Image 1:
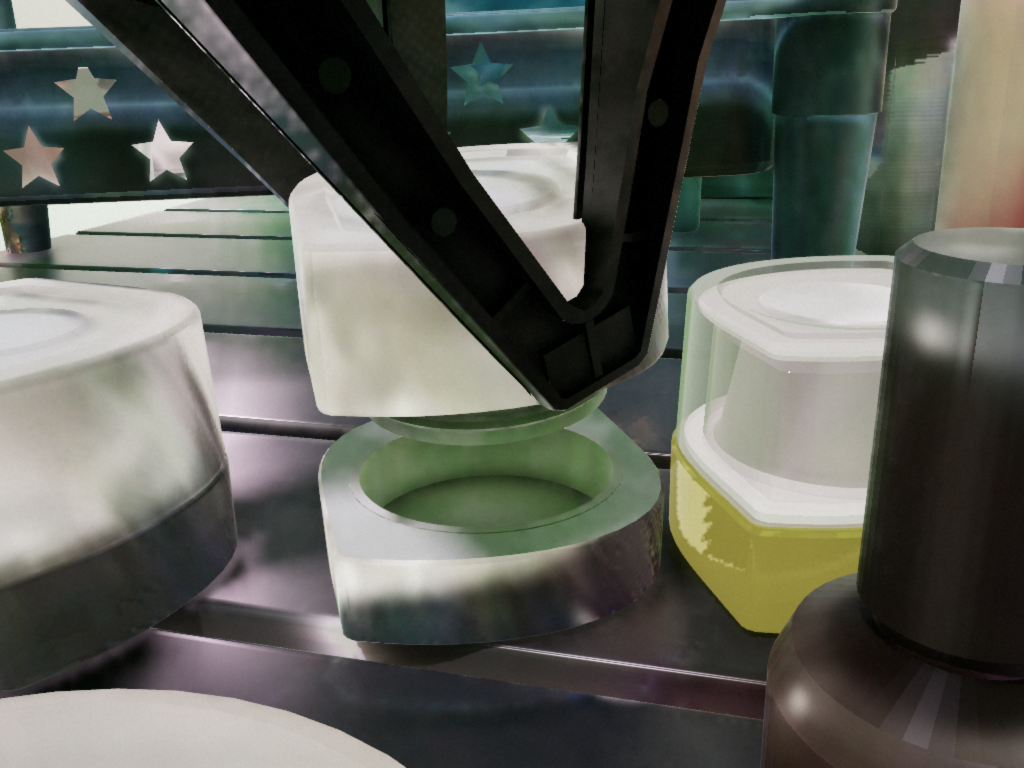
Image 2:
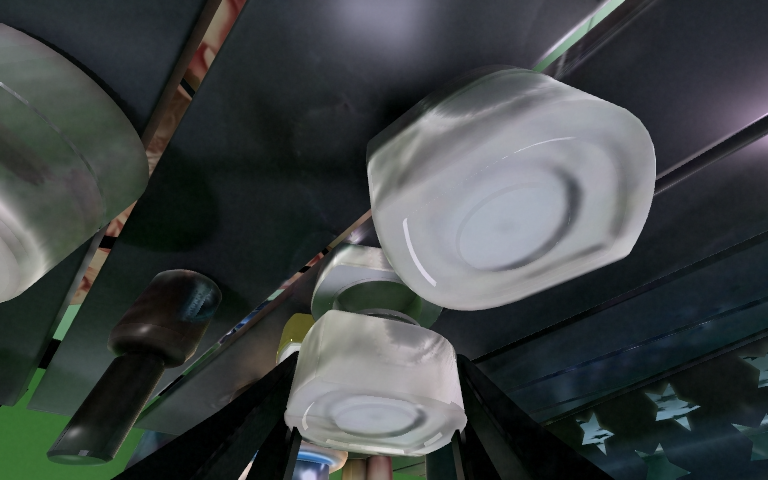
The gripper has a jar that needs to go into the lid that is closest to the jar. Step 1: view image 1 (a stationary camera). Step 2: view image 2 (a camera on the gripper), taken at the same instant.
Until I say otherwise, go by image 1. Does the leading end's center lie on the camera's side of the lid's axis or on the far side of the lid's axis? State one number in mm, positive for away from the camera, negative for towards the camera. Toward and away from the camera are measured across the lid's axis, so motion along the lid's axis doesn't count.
-0.3
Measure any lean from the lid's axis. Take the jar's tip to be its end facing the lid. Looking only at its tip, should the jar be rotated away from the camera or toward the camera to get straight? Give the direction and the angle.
Toward the camera, 5°
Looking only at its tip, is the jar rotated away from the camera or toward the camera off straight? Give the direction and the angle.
Away from the camera, 5°
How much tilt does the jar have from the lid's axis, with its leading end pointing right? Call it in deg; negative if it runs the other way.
2
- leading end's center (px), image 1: (484, 387)
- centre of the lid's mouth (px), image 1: (486, 465)
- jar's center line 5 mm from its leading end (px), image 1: (482, 355)
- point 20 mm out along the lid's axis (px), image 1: (481, 337)
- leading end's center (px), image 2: (377, 338)
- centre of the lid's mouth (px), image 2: (377, 311)
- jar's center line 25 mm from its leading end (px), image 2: (375, 409)
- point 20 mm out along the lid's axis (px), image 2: (379, 357)
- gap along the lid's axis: 12.6 mm
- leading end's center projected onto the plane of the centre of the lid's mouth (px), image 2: (376, 311)
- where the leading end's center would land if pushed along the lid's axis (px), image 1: (487, 466)
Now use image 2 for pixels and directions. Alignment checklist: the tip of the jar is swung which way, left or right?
right
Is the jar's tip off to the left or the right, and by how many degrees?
The right, 4°
